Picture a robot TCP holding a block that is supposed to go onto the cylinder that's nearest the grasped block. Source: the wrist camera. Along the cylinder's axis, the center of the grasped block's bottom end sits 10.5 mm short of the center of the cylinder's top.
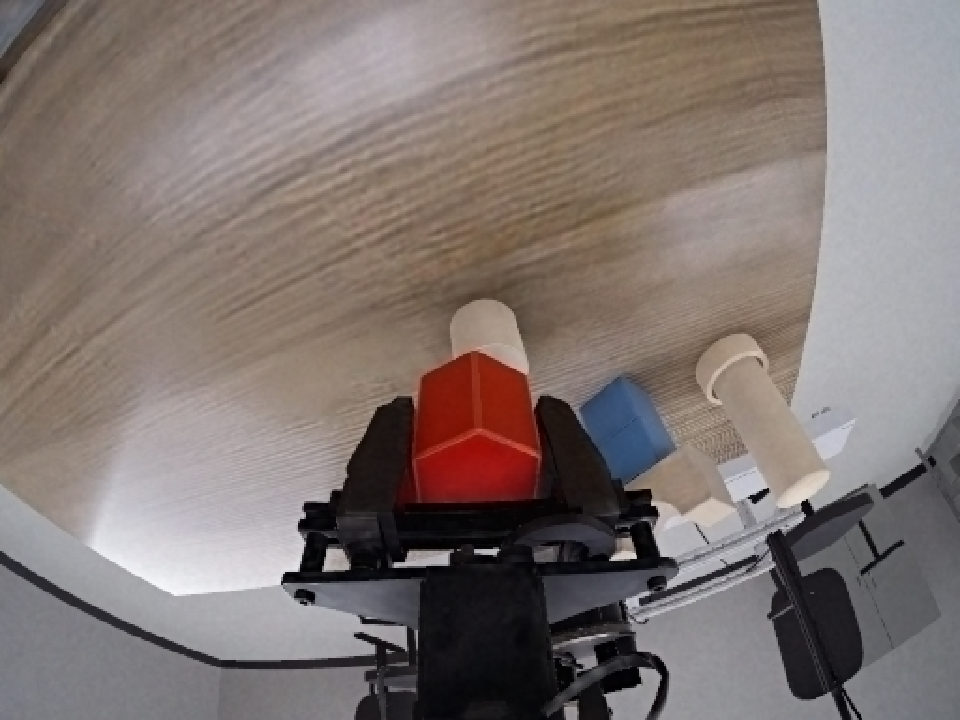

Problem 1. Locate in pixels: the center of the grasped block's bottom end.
(473, 398)

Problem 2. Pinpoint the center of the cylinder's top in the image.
(492, 373)

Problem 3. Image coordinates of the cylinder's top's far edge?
(496, 398)

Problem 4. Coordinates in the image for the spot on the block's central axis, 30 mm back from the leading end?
(476, 458)

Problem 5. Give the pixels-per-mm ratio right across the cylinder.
2.6

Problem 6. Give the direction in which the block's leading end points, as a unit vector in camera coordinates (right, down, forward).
[-0.04, -0.58, 0.81]

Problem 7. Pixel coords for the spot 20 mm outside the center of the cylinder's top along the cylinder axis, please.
(500, 412)

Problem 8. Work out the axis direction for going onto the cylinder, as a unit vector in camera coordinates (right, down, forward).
[-0.12, -0.67, 0.73]

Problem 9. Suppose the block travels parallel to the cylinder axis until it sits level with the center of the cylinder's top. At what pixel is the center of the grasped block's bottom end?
(470, 378)

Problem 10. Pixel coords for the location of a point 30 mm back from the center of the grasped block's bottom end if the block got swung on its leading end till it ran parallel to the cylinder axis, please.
(484, 465)

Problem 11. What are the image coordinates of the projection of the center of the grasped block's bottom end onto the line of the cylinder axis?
(496, 393)

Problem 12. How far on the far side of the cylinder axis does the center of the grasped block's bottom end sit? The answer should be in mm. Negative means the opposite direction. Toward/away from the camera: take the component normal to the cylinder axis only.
+0.7

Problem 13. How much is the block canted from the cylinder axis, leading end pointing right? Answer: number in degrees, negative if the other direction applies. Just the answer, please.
+3

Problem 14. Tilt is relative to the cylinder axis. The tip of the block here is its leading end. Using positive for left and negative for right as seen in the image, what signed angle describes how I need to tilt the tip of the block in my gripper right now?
3°

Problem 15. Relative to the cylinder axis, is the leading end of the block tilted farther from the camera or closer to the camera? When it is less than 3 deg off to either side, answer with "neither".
Farther
